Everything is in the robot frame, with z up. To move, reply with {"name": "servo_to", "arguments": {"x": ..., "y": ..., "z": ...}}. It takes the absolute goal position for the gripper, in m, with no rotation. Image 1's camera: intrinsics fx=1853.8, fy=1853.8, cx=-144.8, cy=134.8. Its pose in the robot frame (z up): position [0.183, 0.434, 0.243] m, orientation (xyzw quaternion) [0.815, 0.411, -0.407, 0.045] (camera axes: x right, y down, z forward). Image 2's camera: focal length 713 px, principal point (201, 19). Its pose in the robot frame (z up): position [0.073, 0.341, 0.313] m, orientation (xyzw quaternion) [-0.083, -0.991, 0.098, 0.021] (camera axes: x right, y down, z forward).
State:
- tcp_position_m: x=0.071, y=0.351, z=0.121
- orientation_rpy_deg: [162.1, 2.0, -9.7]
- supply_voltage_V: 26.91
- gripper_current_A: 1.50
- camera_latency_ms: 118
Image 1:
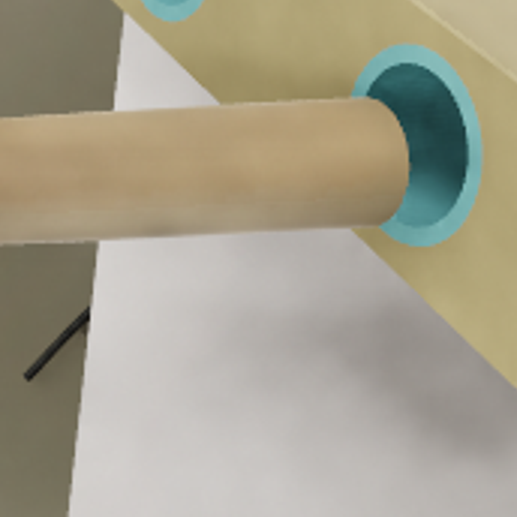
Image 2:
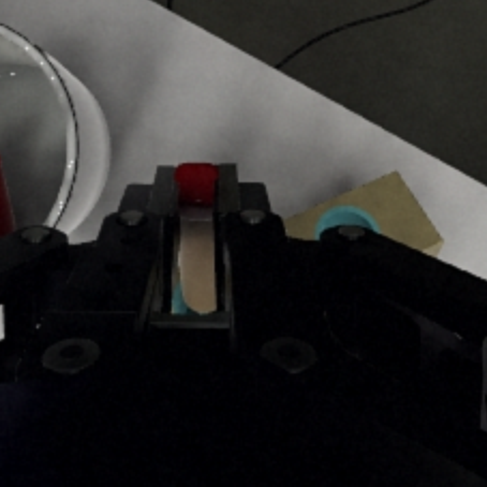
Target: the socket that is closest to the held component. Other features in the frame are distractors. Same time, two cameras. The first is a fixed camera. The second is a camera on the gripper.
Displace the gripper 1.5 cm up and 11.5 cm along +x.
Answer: {"name": "servo_to", "arguments": {"x": 0.186, "y": 0.351, "z": 0.136}}

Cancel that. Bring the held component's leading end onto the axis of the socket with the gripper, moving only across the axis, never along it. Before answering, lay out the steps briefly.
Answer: Now at x=0.071, y=0.351, z=0.121
Move by x=0.000, y=0.002, z=0.001
x: 0.071 + 0.000 = 0.071
y: 0.351 + 0.002 = 0.353
z: 0.121 + 0.001 = 0.122
=> {"name": "servo_to", "arguments": {"x": 0.071, "y": 0.353, "z": 0.122}}
